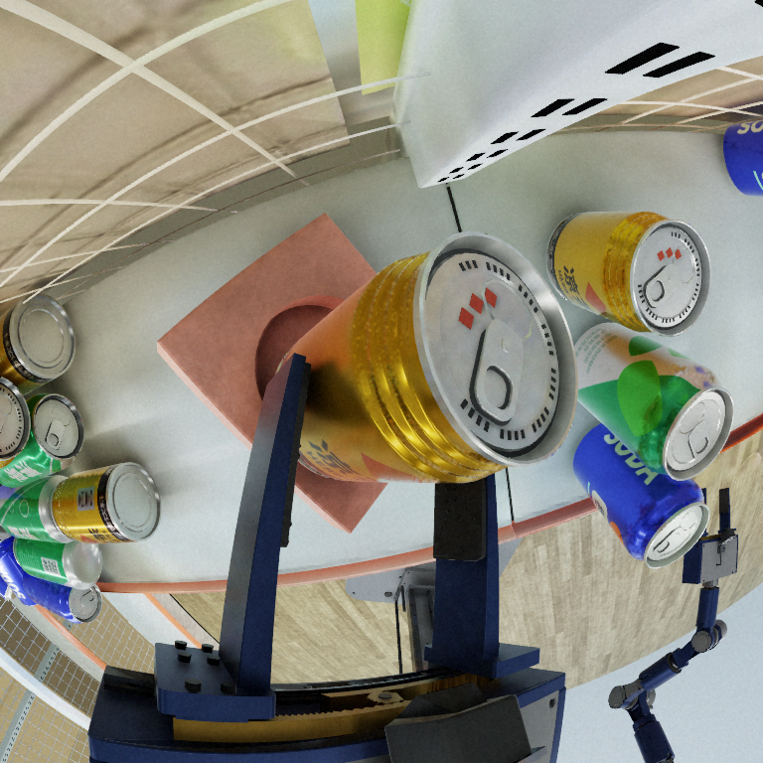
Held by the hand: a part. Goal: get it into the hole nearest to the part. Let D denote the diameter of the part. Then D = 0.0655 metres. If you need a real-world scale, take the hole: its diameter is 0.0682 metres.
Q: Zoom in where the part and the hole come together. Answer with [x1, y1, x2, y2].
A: [170, 210, 600, 640]
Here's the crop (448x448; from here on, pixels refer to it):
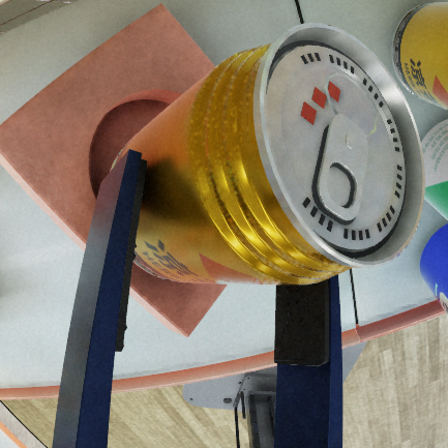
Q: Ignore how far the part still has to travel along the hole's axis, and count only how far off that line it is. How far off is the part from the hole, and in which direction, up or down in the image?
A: 15.4 mm down
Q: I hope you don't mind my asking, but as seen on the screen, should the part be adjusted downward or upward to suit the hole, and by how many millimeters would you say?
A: Upward, 15.4 mm
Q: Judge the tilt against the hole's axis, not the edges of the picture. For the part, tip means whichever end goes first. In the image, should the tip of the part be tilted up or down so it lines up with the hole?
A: up
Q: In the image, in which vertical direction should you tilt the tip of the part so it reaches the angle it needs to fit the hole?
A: Up
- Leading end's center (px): (181, 201)
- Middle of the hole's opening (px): (167, 166)
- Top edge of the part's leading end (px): (158, 126)
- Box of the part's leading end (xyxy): [105, 125, 246, 281]
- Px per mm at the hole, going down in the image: 2.4
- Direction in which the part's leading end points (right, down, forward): [-0.53, 0.21, 0.82]
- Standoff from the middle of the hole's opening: 5.0 mm
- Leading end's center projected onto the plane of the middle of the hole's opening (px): (176, 202)
